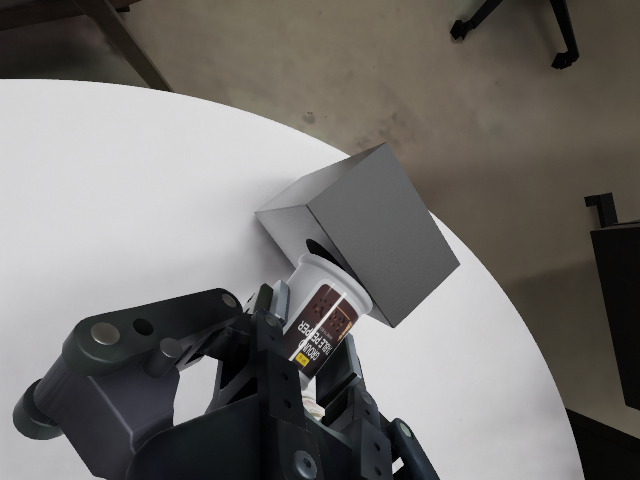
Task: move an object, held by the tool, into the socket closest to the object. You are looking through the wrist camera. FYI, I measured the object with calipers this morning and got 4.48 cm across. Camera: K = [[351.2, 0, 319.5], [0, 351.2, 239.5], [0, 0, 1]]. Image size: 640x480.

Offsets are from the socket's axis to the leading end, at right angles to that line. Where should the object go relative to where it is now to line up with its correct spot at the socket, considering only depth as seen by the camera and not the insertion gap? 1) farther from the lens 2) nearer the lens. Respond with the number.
1

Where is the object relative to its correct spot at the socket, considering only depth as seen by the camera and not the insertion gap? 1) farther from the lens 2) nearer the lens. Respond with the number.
2

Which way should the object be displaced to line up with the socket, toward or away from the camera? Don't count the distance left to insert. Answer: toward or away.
away

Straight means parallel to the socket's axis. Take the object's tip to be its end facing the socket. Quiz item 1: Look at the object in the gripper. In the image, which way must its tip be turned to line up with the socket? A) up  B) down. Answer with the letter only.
B

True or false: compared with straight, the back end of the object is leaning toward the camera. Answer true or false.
true

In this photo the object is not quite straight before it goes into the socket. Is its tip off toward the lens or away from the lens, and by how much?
Away from the lens, 4°

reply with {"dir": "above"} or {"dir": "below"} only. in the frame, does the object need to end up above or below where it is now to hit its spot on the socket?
{"dir": "above"}

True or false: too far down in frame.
True

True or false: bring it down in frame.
False
